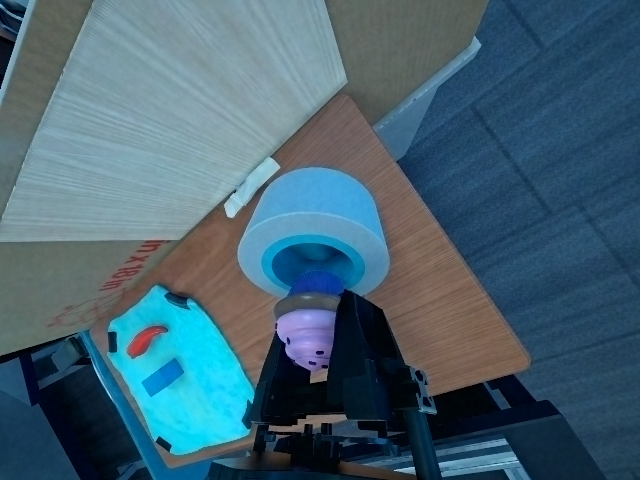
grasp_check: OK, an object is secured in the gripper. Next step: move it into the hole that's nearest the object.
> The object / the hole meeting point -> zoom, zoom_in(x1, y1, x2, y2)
zoom_in(200, 190, 400, 390)
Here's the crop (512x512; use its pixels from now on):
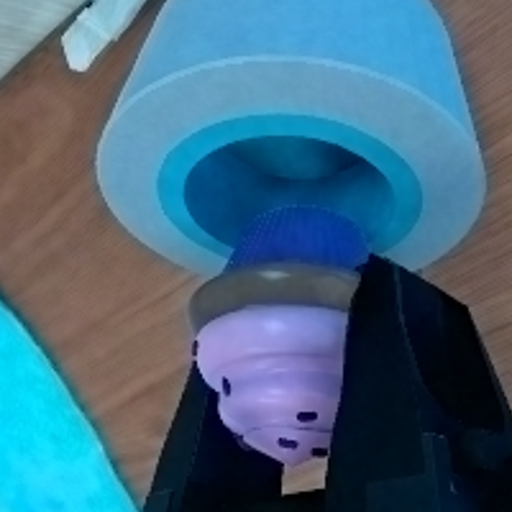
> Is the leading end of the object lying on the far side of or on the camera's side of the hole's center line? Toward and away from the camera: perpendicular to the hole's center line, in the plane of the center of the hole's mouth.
far side
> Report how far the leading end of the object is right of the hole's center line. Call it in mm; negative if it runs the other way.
4.3
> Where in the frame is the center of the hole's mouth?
x=289, y=208
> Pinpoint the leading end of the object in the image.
x=304, y=236
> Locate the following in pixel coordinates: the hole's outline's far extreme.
x=287, y=260
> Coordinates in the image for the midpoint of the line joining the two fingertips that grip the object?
x=311, y=301
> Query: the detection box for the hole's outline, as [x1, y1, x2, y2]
[183, 135, 395, 261]
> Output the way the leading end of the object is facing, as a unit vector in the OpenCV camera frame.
[0.04, -0.70, 0.71]
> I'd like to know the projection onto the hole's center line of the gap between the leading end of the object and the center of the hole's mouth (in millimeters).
1.6 mm
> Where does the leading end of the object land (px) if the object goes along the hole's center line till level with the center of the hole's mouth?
x=304, y=231
